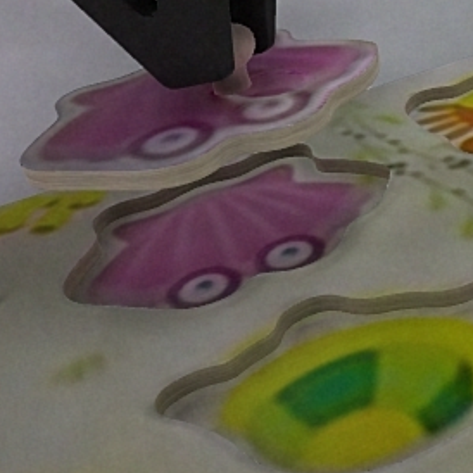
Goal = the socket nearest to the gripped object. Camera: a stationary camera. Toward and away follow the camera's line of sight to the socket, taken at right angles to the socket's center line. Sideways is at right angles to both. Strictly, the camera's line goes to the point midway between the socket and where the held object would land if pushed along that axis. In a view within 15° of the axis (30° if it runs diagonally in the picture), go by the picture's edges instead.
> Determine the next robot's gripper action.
Move the gripped object 2.2 mm left and 5.9 mm farther from the camera. Then slide it straight in.
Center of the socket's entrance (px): (235, 220)
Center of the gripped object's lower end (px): (214, 110)
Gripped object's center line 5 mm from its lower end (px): (207, 86)
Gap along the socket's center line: 27.1 mm
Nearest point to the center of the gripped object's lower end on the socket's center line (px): (200, 102)
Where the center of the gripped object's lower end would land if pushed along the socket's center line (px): (250, 230)
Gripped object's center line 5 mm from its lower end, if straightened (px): (207, 85)
